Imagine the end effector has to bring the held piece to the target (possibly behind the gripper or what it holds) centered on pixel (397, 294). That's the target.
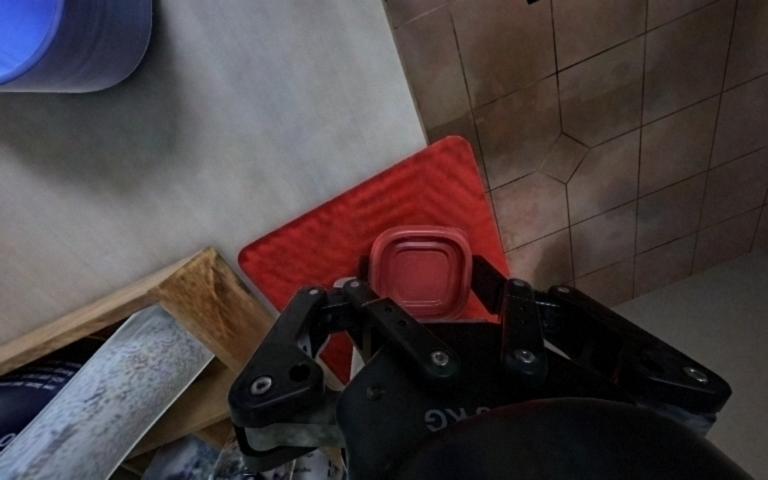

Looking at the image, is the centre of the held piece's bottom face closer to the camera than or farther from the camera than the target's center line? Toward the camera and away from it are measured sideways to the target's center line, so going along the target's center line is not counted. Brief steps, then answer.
Leading end at [420, 272], target at [397, 294]
Gap along the axis ≈ 20.0 mm
Pushed straight on, it lands at [414, 259]
Its miss has a component of 27.6 px closer to the camera
Scale that way ≈ 1.06 px/mm
Offset = 27.6 / 1.06 = 26.0 mm
=> Closer
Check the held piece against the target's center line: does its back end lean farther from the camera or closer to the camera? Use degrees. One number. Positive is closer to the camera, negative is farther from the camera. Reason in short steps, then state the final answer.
If it were straight, the held piece would be seen about 34° from end-on
It's seen about 20° from end-on
Its back end leans 34 - 20 = 14° closer to the camera, so its leading end points farther from the camera
=> 14
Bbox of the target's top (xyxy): [225, 127, 526, 398]
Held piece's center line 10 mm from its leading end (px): [423, 276]
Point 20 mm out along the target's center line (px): [402, 310]
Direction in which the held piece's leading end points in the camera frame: [-0.05, -0.15, 0.99]
